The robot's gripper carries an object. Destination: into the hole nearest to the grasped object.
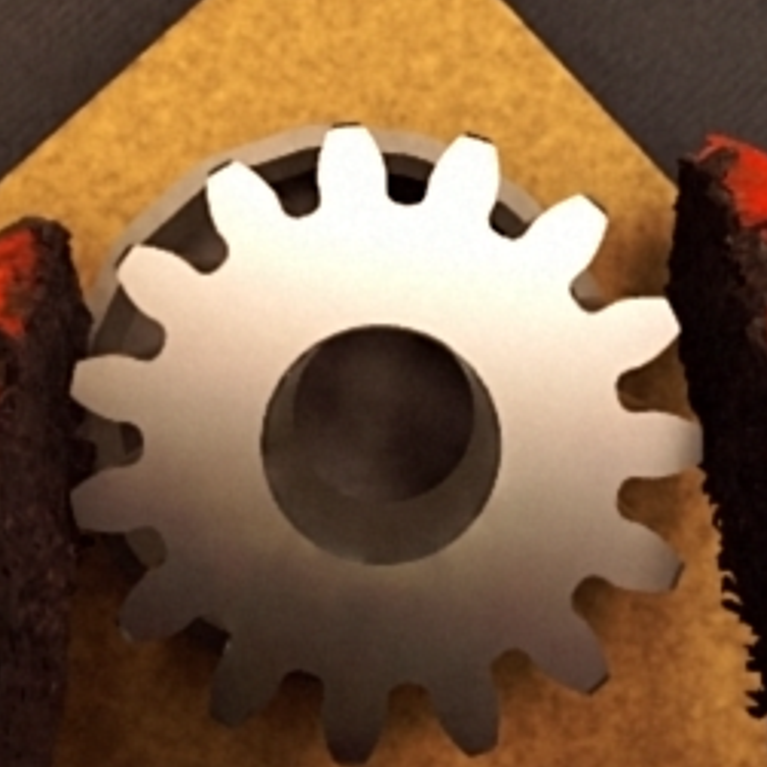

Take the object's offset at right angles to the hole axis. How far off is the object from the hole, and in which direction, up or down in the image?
0.8 mm down

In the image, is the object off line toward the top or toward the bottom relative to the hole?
Toward the bottom

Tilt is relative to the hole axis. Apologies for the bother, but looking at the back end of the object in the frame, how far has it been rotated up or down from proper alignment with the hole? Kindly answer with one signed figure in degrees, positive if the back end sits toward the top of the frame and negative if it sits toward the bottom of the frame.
-2°

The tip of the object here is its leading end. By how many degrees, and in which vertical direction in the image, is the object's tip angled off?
2° up

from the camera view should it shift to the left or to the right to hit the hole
to the left

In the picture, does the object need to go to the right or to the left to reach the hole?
It needs to go to the left.
